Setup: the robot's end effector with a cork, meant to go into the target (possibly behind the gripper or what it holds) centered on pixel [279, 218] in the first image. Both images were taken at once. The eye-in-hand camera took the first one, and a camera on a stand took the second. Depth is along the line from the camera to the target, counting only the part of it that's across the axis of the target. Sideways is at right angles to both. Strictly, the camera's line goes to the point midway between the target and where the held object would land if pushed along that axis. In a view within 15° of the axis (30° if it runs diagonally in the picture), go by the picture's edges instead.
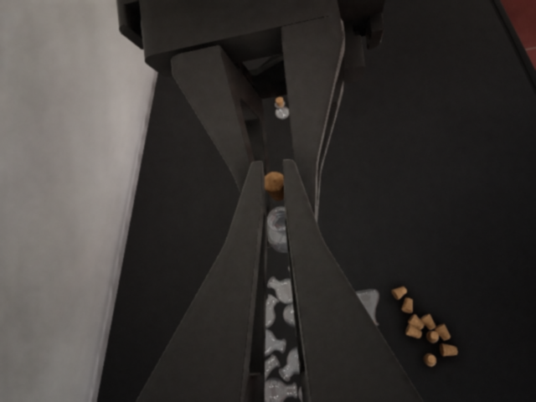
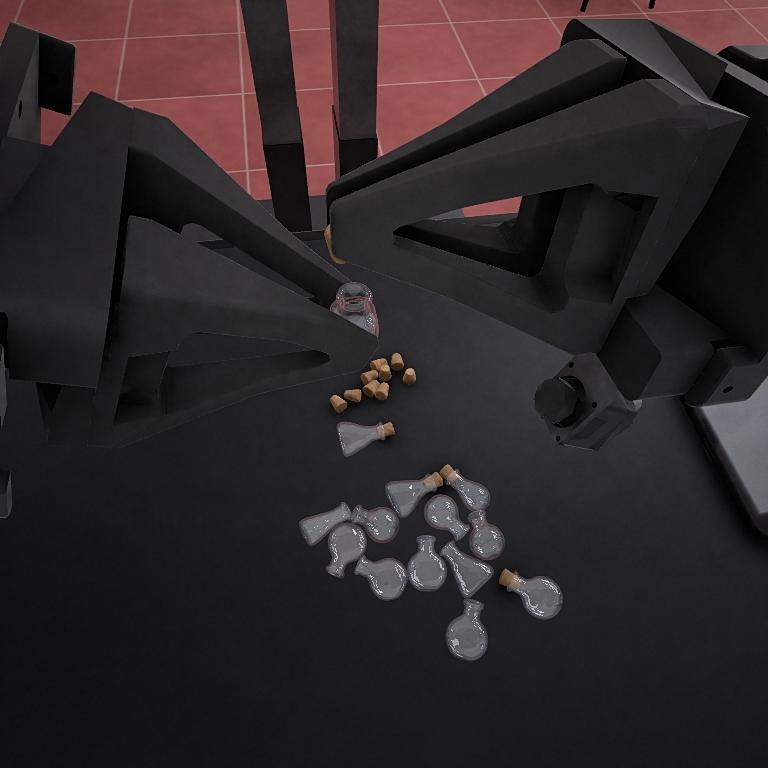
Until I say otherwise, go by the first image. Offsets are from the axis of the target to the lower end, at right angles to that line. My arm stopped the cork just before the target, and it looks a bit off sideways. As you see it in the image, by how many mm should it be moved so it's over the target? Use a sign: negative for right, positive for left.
+3.4 mm

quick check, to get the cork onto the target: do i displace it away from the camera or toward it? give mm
toward the camera, 2.0 mm

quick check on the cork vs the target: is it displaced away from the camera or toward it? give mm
away from the camera, 2.0 mm
